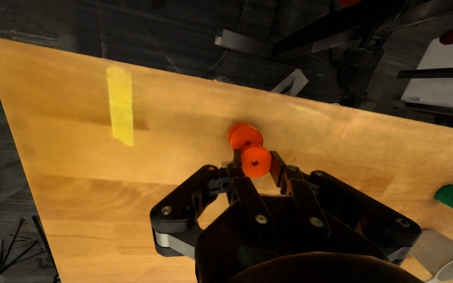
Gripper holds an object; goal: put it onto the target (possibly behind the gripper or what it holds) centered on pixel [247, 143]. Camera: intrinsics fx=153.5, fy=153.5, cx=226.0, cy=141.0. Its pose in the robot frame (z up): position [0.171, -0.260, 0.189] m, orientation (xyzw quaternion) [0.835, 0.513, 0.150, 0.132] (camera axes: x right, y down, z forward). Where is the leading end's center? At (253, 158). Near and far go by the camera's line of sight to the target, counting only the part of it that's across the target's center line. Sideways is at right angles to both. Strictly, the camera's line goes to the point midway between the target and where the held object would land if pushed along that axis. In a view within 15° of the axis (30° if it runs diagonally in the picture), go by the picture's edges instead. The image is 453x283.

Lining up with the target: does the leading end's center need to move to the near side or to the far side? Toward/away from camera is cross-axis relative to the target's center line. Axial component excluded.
near side
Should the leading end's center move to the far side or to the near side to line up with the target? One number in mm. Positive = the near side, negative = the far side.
14.9
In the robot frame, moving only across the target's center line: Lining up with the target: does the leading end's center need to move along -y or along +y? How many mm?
+y, 1.5 mm
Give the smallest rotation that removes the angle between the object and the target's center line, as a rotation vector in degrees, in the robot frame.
[-7, 5, 0]
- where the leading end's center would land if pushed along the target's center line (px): (251, 154)
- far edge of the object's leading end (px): (261, 171)
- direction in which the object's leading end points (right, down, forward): [0.03, -0.35, 0.94]
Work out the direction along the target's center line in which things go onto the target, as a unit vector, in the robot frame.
[0.00, 0.00, -1.00]
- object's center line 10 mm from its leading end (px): (255, 163)
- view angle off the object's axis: 28 deg
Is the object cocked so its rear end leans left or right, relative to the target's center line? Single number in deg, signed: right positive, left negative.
-6
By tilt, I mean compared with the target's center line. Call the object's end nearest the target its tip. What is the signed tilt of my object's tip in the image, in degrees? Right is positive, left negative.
6°
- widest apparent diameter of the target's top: 32 px
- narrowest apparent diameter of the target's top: 29 px
